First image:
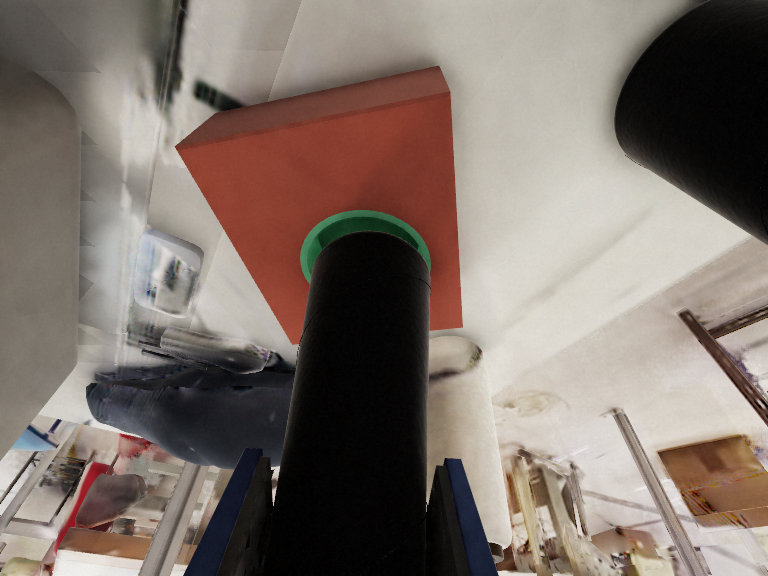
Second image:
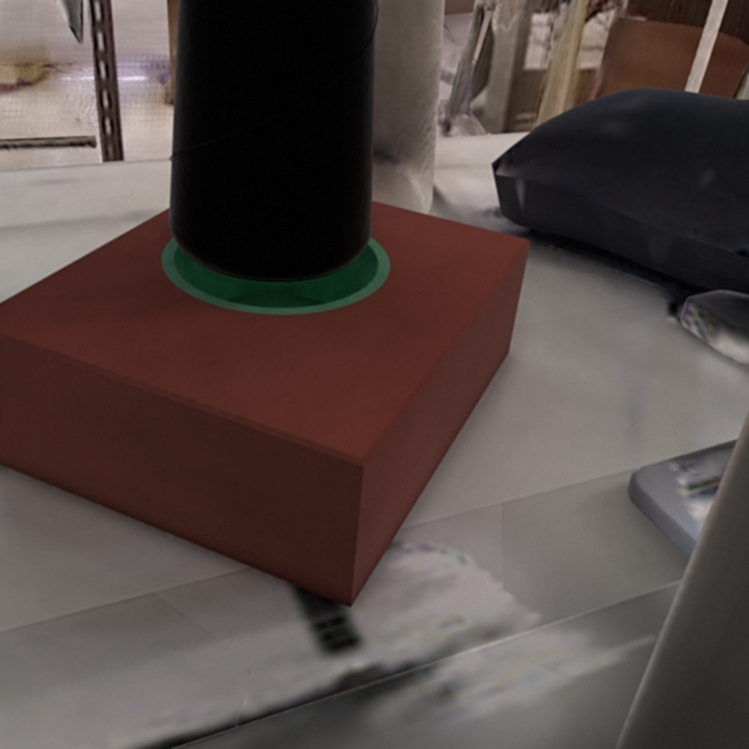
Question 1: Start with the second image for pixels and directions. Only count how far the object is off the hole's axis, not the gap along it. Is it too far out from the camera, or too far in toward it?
Too far out from the camera, 2.2 mm.
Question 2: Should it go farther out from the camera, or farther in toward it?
Farther in toward the camera, 2.2 mm.
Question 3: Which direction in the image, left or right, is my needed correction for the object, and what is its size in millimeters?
Right, 1.4 mm
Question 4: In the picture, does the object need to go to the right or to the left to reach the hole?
It needs to go to the right.
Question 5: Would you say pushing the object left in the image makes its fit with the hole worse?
Yes
